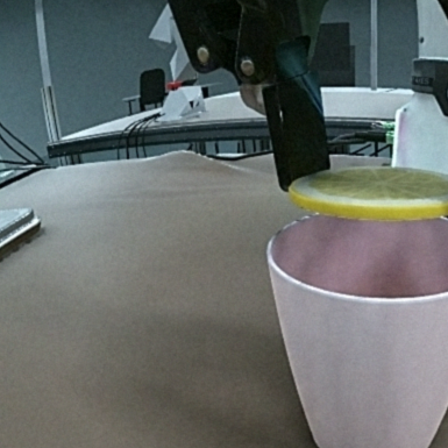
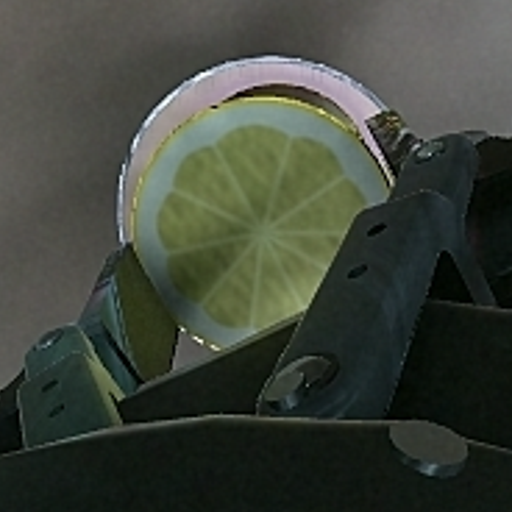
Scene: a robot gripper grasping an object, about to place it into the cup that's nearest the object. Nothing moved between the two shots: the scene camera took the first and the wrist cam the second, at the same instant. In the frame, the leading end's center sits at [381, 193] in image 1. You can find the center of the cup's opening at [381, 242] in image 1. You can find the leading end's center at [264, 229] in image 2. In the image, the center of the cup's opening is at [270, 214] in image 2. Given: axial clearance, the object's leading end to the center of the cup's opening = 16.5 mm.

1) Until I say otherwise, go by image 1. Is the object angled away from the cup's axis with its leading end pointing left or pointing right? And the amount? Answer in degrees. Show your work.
Leading end at [381, 193]
10 mm back along its center line: [382, 162]
If it were straight, that would be at [382, 163]
The difference has a component of 0.4 px left
At about 3.28 px/mm, that's 0.4 / 3.28 = 0.1 mm
Its tail end leans asin(0.1 / 10) = 1° that way, so its leading end points right
So: right, 1 degree
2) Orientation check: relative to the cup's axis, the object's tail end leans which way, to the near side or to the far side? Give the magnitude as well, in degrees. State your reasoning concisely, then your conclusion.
If it were straight, the object would be seen about 73° from end-on
It's seen about 76° from end-on
Its tail end leans 76 - 73 = 3° to the far side, so its leading end points to the near side
So: far side, 3 degrees
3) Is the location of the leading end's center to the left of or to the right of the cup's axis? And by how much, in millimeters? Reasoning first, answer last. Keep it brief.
Leading end at [381, 193], cup at [381, 242]
Gap along the axis ≈ 16.5 mm
Pushed straight in, it lands at [380, 241]
Its miss has a component of 0.5 px left
Scale that way ≈ 3.05 px/mm
Offset = 0.5 / 3.05 = 0.2 mm
So: left, 0.2 mm
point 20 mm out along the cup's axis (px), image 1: [382, 183]
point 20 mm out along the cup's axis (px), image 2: [266, 234]
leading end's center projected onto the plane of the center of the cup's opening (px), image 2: [267, 213]
